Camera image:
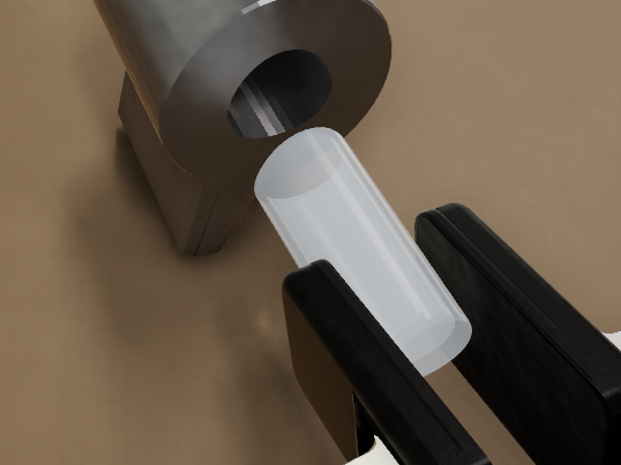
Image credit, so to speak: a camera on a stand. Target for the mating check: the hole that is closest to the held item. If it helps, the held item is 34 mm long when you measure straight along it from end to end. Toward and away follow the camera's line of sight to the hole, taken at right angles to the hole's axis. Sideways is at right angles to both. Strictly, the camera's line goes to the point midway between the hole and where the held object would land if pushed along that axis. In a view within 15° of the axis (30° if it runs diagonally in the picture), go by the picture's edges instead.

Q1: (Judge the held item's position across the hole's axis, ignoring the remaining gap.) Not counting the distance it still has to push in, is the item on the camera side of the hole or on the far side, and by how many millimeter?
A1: On the far side, 1.3 mm.

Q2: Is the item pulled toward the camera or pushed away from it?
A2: pushed

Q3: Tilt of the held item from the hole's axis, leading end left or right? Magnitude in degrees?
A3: Left, 1 deg

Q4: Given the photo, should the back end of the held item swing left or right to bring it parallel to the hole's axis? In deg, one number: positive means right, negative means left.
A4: -1

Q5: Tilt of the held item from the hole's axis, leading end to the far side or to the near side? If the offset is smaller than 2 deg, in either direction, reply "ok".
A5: ok

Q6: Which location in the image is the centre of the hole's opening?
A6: (280, 96)

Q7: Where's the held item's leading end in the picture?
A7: (302, 167)

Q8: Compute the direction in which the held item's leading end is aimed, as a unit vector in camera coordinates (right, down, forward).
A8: [-0.40, -0.70, 0.59]

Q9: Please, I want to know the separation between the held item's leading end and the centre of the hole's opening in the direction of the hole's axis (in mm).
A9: 12.5 mm

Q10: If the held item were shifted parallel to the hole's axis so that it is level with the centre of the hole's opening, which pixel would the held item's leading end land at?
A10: (267, 110)

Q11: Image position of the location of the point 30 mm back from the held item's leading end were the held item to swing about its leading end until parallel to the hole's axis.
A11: (402, 332)
